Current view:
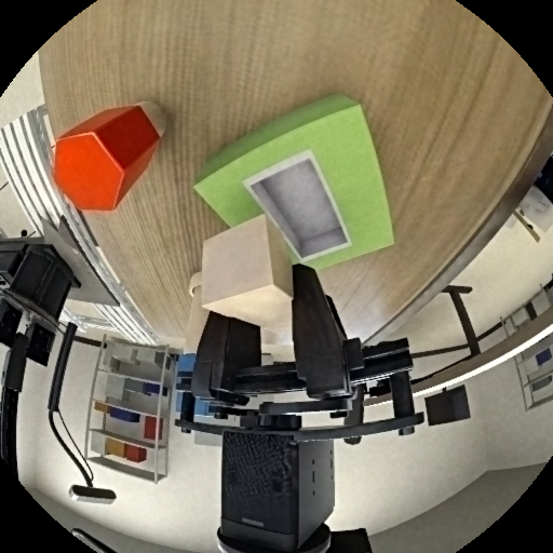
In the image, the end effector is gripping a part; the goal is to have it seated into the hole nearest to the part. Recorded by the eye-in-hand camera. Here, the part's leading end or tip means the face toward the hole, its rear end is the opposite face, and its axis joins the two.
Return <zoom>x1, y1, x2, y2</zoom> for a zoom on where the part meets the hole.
<zoom>80, 70, 410, 400</zoom>
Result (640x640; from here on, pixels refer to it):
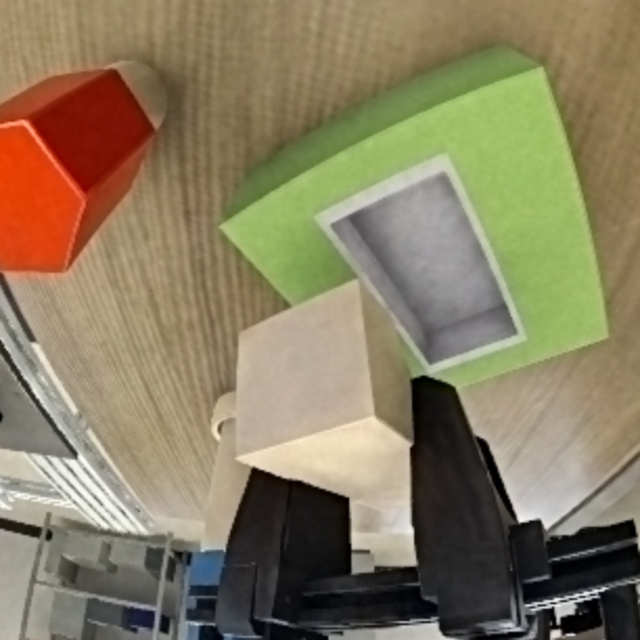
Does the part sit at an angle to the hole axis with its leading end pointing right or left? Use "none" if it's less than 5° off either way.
none
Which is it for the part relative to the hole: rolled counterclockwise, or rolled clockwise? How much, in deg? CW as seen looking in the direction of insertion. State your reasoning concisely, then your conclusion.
Across its leading end, its midline runs from (318, 387) to (421, 351)
Matched to the hole, that would run from (318, 388) to (420, 350)
So it's rolled about 1° clockwise
Answer: Clockwise, 1°
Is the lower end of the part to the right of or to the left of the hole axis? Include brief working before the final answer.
Leading end at (367, 370), hole at (436, 284)
Gap along the axis ≈ 35.2 mm
Pushed straight in, it lands at (367, 283)
Its miss has a component of 69.7 px left
Scale that way ≈ 3.25 px/mm
Offset = 69.7 / 3.25 = 21.4 mm
Answer: Left
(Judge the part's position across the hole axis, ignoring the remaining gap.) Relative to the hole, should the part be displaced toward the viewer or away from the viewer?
Away from the viewer
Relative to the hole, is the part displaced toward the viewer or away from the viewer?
Toward the viewer
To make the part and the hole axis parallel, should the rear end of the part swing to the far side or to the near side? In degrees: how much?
Near side, 10°
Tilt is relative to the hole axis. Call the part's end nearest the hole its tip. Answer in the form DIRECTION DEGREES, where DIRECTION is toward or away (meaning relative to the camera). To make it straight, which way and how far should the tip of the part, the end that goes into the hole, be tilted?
away 10
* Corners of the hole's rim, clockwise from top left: (328, 224), (445, 170), (518, 334), (429, 365)
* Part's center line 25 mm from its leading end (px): (377, 464)
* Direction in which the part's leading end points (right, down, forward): [-0.11, -0.89, 0.44]
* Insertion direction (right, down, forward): [-0.02, -0.80, 0.59]
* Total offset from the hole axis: 21.6 mm
